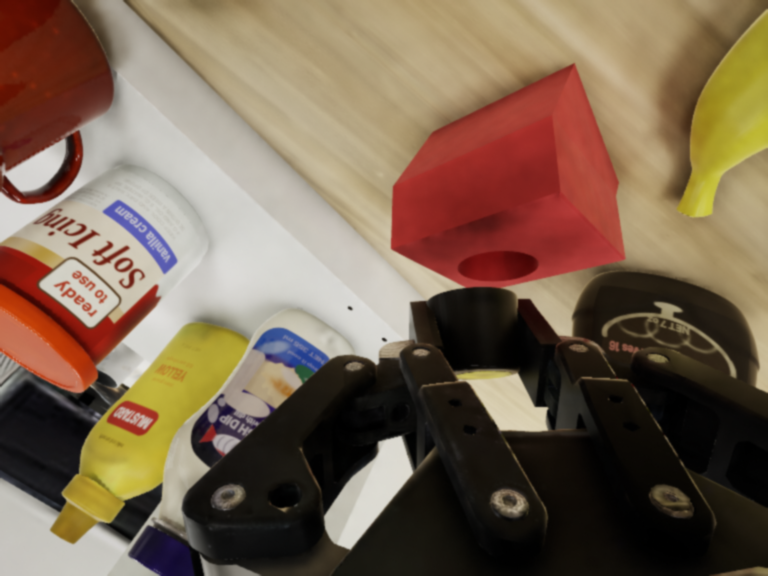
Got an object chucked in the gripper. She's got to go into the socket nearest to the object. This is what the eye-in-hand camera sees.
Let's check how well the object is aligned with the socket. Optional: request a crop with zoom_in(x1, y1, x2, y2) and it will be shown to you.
zoom_in(350, 130, 670, 450)
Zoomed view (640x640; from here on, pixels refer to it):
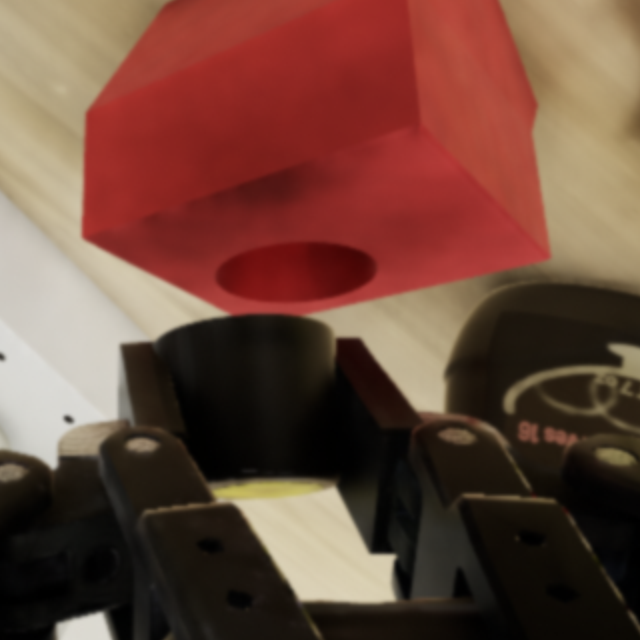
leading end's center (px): x=242, y=341
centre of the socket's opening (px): x=294, y=274
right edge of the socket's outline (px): x=377, y=270
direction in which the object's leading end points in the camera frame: [-0.03, -0.95, 0.32]
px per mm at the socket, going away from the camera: 1.7
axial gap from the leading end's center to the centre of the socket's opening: 27.1 mm
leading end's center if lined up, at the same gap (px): x=301, y=393
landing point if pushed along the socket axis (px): x=237, y=204
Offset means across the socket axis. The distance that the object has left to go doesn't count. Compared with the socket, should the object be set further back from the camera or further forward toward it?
Further back
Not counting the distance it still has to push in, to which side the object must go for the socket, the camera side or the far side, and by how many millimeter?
To the far side, 36.1 mm.
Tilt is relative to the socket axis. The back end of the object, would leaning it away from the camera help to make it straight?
No
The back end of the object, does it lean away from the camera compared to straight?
Yes
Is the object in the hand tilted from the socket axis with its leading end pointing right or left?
left
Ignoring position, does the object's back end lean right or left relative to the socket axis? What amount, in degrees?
right, 3°
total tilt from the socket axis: 4°
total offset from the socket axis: 37.7 mm
